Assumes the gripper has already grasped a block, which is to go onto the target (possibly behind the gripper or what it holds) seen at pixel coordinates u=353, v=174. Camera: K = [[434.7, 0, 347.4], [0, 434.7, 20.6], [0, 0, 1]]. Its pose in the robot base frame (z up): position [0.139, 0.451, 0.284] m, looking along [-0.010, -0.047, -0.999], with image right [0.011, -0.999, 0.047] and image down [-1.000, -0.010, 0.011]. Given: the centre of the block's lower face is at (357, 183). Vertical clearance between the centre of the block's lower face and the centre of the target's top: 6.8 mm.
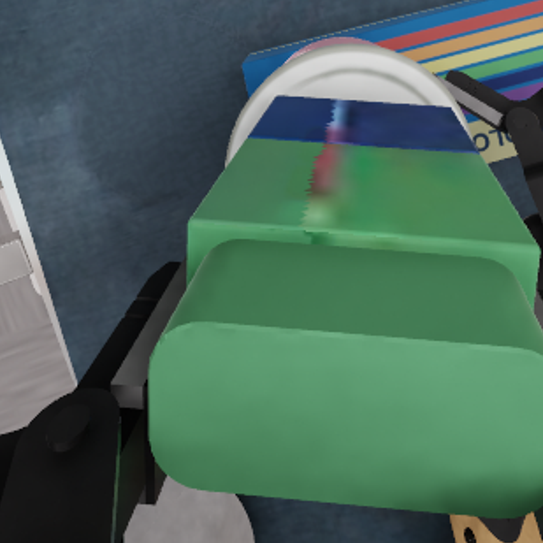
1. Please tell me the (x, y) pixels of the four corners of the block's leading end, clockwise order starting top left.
(275, 93), (452, 105), (437, 269), (269, 256)

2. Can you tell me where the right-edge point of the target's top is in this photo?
(477, 151)

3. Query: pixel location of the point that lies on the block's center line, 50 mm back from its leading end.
(354, 286)

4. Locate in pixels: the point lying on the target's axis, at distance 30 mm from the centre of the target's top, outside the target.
(359, 211)

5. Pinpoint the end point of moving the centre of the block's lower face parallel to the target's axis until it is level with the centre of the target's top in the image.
(356, 176)

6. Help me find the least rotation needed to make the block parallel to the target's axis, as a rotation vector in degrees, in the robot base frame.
[5, 6, 0]

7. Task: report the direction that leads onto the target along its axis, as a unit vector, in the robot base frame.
[0.00, 0.00, -1.00]

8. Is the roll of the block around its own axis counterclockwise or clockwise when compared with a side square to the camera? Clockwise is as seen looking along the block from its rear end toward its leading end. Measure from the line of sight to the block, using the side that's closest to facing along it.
clockwise

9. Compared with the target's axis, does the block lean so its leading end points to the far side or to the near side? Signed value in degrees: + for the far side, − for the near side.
-5

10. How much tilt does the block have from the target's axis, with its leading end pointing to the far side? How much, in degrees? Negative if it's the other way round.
-5

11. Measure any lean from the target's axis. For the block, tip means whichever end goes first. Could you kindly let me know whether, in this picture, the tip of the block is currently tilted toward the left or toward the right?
The tip is tilted toward the right.

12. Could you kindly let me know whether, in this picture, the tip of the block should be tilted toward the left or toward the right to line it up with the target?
The tip should be tilted toward the left.
